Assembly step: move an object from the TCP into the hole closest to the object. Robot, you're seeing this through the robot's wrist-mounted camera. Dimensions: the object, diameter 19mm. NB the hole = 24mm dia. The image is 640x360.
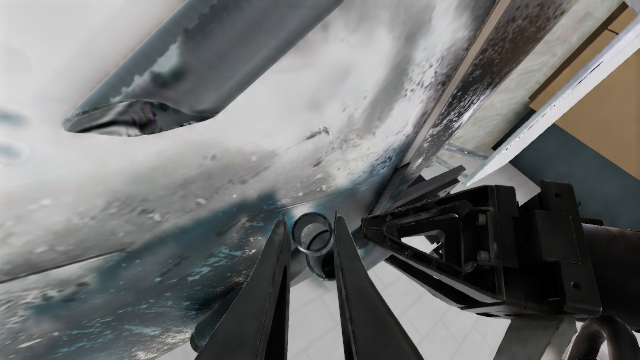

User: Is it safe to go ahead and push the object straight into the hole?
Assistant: Not yet. Swing the object's back end 4.2 degrees to the left and 7.5 degrees toward the top of the picture, pivoting on its leading end. Move the object 8.2 mm to the right and 8.4 mm toward the bottom of the picture. Then slide it straight in.
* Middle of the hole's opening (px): [331, 254]
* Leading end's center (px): [315, 238]
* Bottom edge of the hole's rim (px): [331, 278]
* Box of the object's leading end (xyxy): [298, 220, 333, 256]
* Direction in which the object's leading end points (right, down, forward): [0.06, 0.33, 0.94]
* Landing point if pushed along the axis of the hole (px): [316, 239]
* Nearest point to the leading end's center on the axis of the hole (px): [330, 253]
